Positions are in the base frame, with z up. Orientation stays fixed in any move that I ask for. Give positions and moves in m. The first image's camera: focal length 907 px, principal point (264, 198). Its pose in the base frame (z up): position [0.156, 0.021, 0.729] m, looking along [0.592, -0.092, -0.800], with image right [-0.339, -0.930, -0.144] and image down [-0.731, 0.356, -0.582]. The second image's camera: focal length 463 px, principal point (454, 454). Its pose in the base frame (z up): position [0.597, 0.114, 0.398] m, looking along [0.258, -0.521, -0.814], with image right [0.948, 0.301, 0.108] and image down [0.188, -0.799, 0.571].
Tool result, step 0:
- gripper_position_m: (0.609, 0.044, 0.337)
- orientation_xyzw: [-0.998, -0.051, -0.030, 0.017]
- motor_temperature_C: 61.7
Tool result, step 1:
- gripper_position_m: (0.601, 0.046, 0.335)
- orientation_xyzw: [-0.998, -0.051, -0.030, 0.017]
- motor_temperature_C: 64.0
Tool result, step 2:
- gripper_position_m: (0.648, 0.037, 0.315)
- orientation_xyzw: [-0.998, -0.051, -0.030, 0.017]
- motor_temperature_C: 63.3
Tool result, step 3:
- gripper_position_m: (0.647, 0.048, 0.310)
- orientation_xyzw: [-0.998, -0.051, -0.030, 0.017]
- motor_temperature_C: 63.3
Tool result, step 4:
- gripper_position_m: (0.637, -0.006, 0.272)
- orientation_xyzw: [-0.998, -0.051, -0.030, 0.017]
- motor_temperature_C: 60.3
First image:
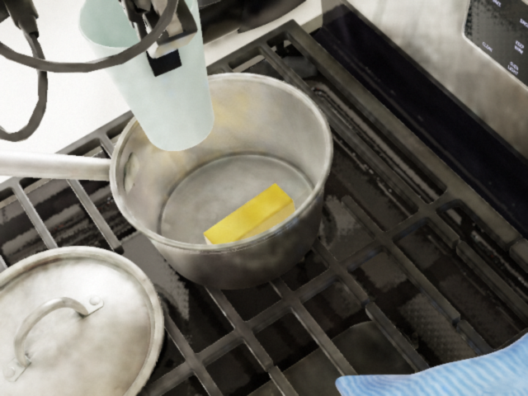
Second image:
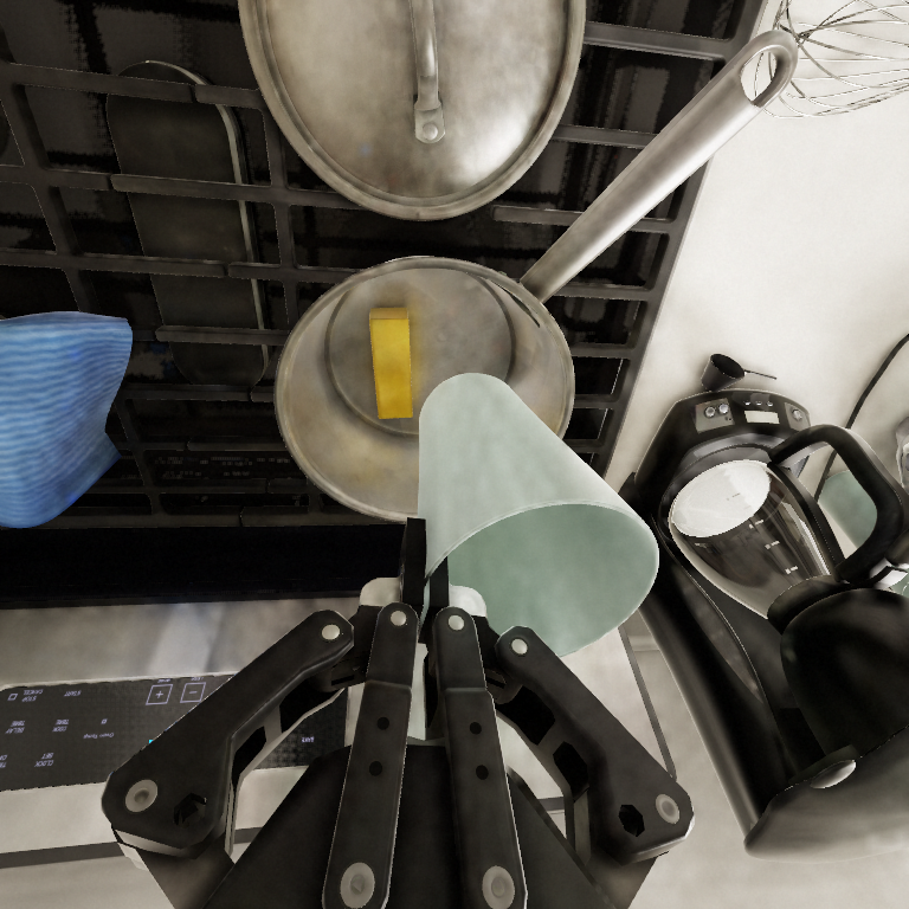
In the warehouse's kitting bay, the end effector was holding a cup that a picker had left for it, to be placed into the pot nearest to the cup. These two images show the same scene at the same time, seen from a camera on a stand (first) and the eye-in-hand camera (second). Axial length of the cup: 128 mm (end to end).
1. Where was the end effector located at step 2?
(0.648, 0.037, 0.315)
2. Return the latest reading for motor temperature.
60.3 C
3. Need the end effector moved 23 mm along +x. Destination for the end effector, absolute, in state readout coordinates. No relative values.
(0.660, -0.006, 0.272)
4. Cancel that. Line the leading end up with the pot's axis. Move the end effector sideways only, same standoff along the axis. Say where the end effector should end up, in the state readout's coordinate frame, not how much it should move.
(0.623, -0.029, 0.272)
